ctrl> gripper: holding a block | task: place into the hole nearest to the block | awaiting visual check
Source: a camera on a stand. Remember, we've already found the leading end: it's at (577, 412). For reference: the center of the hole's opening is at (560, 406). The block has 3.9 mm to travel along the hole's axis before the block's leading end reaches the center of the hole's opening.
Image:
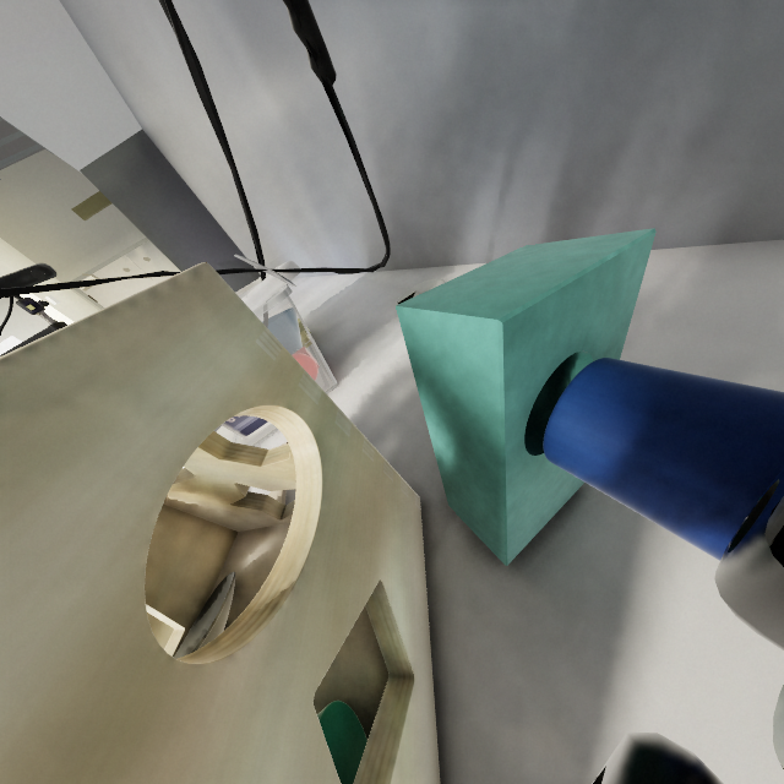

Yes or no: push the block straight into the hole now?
Yes. It's lined up and straight, so slide it straight in.

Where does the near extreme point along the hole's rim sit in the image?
(536, 397)

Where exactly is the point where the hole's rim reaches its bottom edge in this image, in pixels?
(534, 455)

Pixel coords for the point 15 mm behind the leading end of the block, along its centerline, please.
(657, 442)

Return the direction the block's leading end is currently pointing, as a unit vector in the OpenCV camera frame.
[-0.48, -0.36, 0.80]

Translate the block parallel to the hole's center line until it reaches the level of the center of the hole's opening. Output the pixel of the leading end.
(561, 406)
